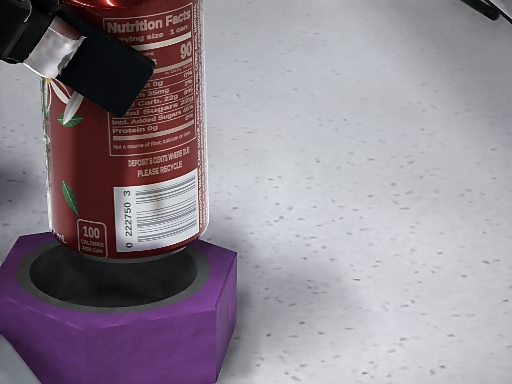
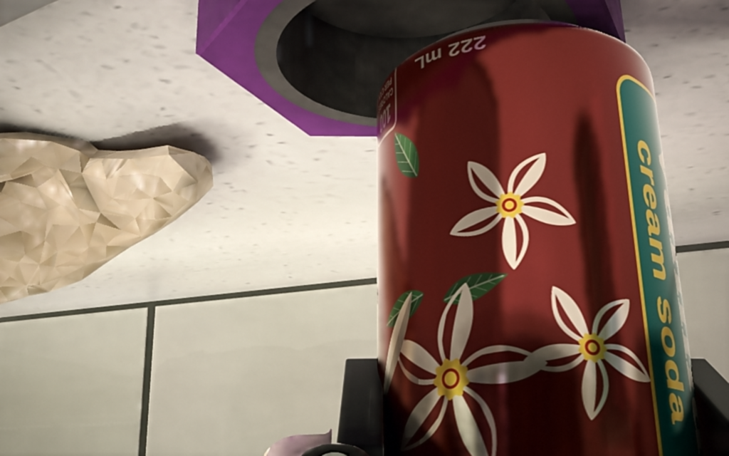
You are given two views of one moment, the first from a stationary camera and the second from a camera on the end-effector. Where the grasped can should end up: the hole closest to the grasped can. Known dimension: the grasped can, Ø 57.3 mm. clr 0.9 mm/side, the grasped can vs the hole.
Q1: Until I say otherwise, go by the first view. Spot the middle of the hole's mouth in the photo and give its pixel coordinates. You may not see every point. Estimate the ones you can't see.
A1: (113, 270)

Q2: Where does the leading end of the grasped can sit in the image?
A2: (129, 236)

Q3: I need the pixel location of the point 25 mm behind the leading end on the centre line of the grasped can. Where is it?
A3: (126, 172)

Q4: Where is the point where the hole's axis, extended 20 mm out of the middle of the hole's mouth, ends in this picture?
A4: (113, 217)

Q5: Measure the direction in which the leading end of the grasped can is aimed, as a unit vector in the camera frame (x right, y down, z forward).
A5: [0.02, 0.91, 0.41]

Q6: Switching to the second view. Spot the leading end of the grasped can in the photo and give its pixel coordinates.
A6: (509, 80)

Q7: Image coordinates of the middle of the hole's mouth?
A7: (414, 58)

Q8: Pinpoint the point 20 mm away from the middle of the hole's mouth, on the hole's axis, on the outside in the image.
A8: (418, 143)

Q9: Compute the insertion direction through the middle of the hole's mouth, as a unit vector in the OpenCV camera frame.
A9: [-0.02, -0.95, 0.32]

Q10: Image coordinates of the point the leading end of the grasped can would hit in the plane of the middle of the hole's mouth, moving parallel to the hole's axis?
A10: (508, 63)

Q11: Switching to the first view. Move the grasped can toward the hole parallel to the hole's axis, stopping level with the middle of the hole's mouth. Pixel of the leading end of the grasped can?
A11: (130, 246)

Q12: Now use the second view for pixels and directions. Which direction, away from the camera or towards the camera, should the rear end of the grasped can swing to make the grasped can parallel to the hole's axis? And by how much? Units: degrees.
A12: 2 degrees away

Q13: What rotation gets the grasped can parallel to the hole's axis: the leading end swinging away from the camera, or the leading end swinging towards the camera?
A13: towards

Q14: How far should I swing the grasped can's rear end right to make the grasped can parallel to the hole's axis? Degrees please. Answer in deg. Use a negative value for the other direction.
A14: 1

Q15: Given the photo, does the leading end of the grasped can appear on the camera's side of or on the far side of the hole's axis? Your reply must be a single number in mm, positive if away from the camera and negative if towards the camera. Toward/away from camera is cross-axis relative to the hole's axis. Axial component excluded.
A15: 5.6
